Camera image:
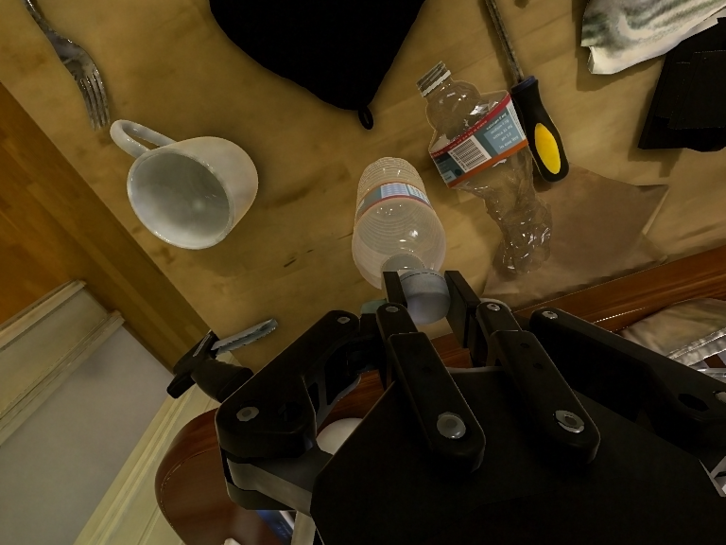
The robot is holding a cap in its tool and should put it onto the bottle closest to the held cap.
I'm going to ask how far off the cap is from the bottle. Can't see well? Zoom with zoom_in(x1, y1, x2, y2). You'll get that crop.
zoom_in(330, 190, 470, 330)
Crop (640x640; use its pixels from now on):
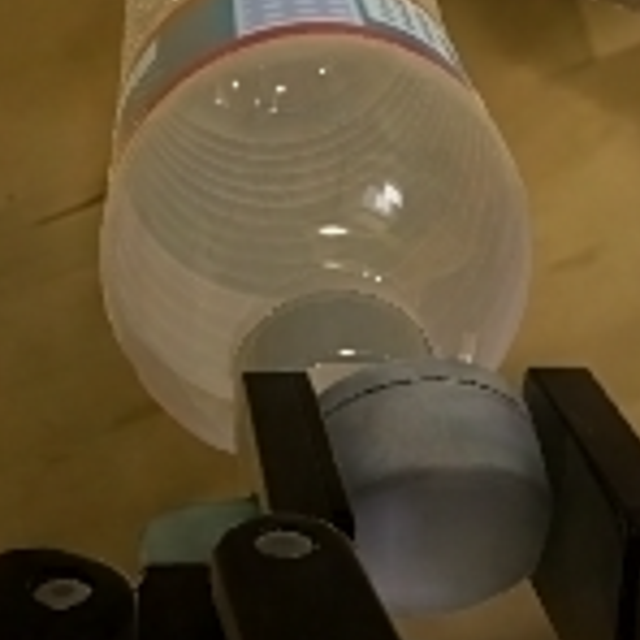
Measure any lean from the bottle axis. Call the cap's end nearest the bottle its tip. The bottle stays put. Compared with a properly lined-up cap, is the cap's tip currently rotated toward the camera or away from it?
The tip is rotated 15° toward the camera.
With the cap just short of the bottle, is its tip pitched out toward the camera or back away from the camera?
Out toward the camera
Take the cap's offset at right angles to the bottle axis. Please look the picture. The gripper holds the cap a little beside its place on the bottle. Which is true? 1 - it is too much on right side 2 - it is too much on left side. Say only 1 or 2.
1
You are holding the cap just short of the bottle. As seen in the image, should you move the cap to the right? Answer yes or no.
No
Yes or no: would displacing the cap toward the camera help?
No
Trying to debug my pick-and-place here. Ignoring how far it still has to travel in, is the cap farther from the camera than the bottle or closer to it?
Closer
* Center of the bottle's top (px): (343, 445)
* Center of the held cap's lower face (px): (407, 440)
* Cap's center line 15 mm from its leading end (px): (431, 546)
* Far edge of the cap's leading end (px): (419, 516)
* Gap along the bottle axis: 13 mm
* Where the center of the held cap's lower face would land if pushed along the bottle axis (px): (394, 380)
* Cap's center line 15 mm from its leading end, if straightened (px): (425, 519)
